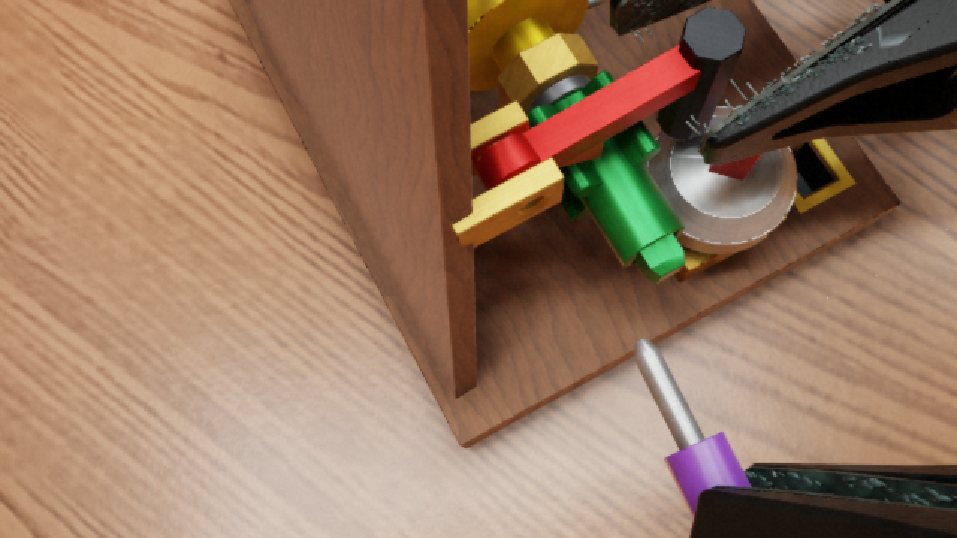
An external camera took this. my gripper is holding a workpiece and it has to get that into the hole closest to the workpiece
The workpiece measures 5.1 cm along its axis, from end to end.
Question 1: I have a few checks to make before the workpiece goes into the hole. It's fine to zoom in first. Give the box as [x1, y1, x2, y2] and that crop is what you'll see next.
[410, 130, 770, 490]
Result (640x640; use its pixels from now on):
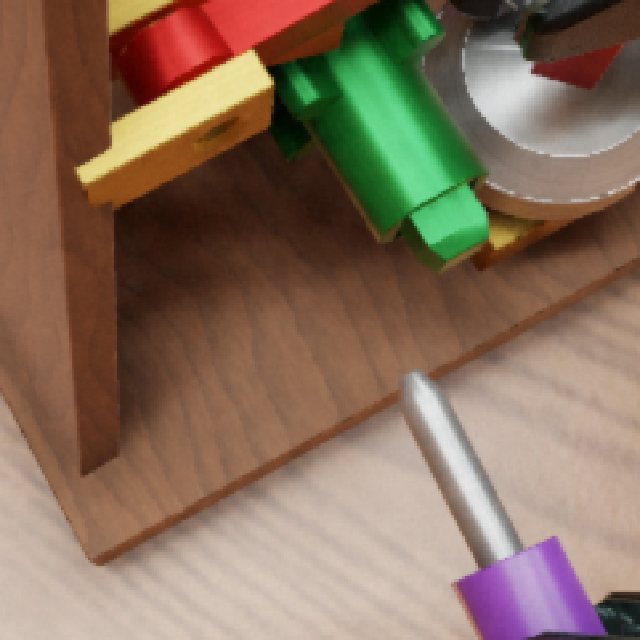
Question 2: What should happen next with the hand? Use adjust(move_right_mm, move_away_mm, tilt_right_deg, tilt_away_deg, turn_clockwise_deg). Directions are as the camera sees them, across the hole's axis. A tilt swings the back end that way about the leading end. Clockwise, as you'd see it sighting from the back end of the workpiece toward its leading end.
adjust(-4.5, 0.1, 5, 3, 0)
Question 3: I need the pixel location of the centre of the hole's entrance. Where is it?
(221, 134)
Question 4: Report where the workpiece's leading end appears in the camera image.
(408, 373)
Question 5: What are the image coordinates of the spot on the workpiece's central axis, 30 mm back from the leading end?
(522, 598)
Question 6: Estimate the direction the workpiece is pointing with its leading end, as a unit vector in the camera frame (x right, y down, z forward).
[-0.39, -0.87, 0.30]
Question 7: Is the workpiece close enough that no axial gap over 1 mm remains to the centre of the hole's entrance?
no
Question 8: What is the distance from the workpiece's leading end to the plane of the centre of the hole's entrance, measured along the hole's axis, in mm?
39.6 mm
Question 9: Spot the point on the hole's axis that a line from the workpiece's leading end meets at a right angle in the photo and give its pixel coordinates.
(377, 391)
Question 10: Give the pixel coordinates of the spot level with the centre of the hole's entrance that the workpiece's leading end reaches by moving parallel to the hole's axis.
(250, 115)
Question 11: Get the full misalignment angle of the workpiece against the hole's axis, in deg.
5.8 degrees
